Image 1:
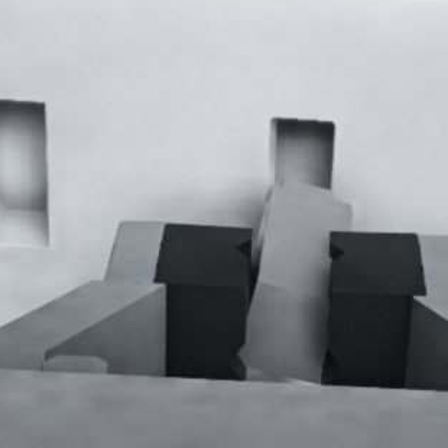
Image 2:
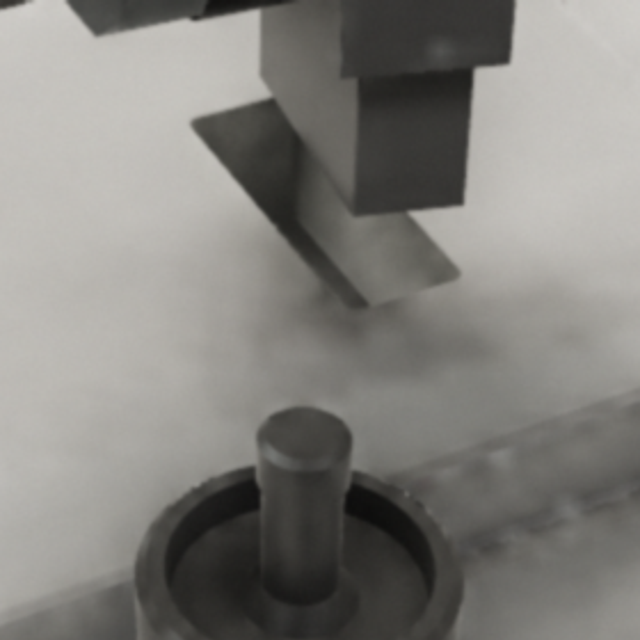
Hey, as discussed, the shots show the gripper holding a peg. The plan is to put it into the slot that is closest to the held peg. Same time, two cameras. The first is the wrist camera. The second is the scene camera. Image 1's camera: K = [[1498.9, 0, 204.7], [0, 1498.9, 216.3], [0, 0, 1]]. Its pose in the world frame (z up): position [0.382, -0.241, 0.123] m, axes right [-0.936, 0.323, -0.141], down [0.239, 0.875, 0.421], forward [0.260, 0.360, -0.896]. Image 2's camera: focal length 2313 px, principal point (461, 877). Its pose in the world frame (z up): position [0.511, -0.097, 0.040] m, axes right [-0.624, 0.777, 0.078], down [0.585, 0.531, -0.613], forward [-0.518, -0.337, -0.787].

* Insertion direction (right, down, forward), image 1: [0.14, -0.42, 0.90]
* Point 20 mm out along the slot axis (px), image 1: (283, 271)
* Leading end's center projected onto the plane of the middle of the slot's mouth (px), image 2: (352, 238)
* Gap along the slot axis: 6.9 mm
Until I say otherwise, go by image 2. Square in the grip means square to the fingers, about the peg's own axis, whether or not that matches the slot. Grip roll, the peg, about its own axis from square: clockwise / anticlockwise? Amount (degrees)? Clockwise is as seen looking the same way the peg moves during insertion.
Clockwise, 12 degrees
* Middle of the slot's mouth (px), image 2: (322, 195)
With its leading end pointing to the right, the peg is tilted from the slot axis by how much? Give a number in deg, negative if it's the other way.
0
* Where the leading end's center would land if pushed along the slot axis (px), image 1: (294, 229)
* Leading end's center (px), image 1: (289, 254)
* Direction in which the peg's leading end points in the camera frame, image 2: [-0.07, 0.73, 0.68]
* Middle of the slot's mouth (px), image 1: (298, 197)
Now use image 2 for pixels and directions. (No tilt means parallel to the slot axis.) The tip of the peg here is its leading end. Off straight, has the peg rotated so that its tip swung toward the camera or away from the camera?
Toward the camera
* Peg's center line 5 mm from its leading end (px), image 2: (361, 53)
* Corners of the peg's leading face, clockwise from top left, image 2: (258, 75), (362, 66), (464, 205), (352, 217)
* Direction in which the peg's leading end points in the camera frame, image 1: [0.06, -0.30, 0.95]
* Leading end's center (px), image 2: (357, 137)
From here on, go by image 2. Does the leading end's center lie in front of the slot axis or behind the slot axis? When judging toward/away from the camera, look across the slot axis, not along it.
In front
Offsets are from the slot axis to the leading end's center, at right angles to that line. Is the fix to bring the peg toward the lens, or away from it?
Away from the lens, 4.0 mm.
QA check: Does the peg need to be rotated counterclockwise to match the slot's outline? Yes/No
Yes
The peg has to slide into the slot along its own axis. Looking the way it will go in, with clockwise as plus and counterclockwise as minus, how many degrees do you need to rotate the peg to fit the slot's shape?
-12°
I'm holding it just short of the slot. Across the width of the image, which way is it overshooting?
To the right.
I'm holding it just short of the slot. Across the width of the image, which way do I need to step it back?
To the left.
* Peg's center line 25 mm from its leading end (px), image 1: (287, 331)
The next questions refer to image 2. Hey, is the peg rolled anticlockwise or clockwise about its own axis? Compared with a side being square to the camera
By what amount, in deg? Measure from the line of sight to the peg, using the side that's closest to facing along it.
Anticlockwise, 19 degrees
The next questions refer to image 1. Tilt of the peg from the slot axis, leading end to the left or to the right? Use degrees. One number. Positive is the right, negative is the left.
-3
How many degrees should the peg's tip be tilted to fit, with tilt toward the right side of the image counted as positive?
3°
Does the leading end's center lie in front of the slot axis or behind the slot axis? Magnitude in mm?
Behind, 4.4 mm
